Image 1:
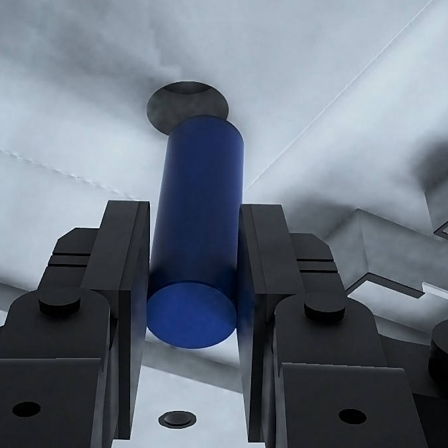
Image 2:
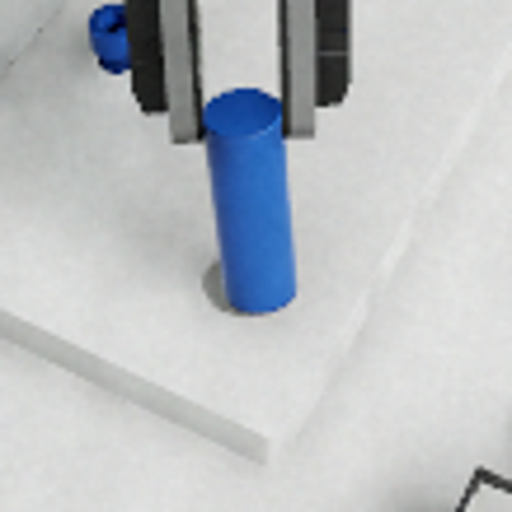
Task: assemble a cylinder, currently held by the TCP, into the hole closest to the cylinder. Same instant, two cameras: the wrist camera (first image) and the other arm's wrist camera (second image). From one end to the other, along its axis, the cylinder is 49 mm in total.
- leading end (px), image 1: (205, 145)
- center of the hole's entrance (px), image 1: (187, 111)
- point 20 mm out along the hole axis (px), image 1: (188, 184)
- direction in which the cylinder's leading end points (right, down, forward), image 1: [0.04, -0.57, 0.82]
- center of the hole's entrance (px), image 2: (242, 283)
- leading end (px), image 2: (260, 289)
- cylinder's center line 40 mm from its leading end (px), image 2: (245, 147)
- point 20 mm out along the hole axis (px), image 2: (242, 230)
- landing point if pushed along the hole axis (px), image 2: (260, 302)
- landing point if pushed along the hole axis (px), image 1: (205, 128)

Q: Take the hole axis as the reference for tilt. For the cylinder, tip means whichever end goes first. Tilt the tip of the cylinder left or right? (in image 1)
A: Left

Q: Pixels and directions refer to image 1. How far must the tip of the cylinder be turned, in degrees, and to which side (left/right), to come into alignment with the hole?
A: 4 degrees, left

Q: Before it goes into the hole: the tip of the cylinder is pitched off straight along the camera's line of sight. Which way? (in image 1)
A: Away from the lens

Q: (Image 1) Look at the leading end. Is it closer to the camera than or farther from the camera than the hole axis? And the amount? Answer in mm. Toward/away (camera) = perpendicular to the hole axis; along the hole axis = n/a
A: farther, 5.2 mm

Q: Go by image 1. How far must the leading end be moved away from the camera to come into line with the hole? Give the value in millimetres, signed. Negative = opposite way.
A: -5.2
